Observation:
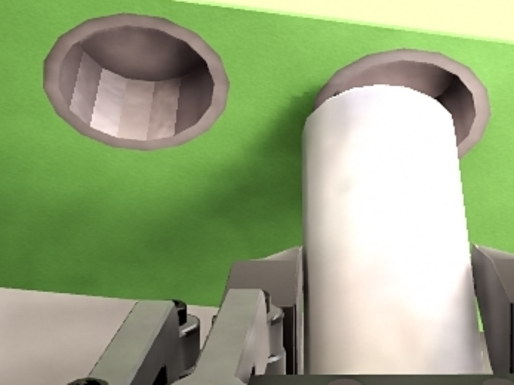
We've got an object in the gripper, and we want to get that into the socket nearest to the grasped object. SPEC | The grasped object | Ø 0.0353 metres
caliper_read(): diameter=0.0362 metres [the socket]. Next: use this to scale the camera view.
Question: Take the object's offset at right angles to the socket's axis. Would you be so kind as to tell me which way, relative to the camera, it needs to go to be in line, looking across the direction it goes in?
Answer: Away from the camera
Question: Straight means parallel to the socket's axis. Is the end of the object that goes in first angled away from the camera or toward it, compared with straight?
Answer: toward
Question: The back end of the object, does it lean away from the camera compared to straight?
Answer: Yes
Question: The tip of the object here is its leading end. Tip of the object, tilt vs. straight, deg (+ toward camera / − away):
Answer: 10.4°
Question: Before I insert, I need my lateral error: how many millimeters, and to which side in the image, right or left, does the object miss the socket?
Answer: 6 mm, left
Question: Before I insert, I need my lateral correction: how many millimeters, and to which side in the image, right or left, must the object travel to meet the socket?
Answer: 6 mm, right
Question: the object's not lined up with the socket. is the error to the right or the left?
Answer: to the left
